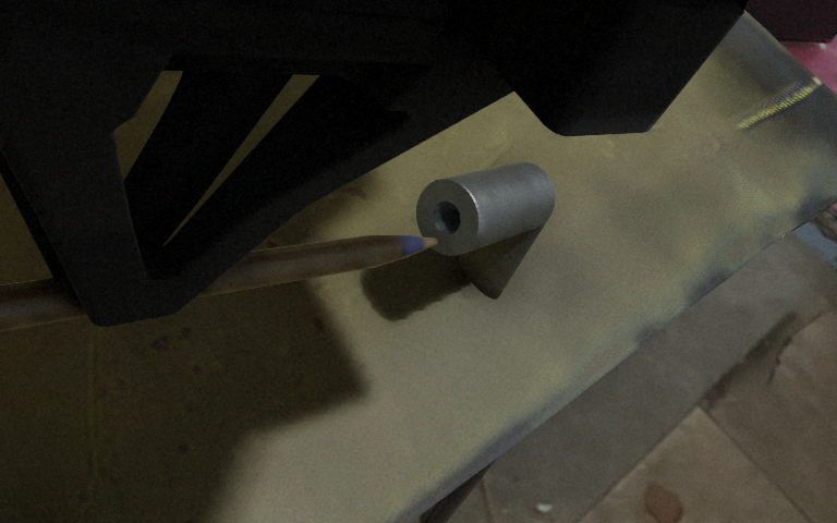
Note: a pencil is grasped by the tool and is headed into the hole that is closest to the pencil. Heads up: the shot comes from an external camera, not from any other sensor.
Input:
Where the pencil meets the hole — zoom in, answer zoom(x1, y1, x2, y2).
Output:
zoom(310, 150, 490, 330)
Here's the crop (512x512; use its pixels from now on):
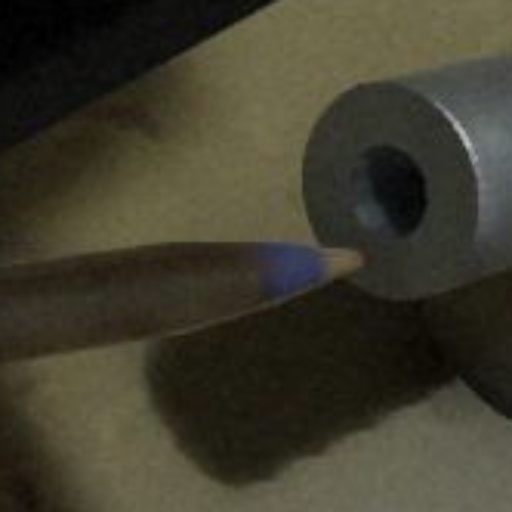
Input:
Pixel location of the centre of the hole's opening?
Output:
(387, 192)
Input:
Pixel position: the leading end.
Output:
(355, 259)
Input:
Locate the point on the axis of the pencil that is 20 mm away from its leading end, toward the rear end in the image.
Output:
(166, 289)
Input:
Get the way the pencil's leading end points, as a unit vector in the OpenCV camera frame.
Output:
[0.74, -0.13, 0.66]
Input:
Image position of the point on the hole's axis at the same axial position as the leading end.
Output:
(357, 201)
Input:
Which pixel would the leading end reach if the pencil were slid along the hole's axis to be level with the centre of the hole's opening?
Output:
(385, 250)
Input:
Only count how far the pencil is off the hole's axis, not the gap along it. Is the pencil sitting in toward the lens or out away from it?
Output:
out
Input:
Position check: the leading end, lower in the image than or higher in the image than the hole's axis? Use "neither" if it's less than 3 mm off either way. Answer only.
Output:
Lower
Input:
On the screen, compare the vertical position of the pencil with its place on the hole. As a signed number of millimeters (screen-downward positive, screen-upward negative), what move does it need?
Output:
-5 mm
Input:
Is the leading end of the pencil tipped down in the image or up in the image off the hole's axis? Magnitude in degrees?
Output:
6 deg down
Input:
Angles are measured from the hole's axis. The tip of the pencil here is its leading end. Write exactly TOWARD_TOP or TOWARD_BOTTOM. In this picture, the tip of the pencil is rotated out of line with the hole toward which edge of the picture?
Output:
TOWARD_BOTTOM
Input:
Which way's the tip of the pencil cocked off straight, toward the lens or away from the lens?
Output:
Toward
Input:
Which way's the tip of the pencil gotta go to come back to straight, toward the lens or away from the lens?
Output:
Away
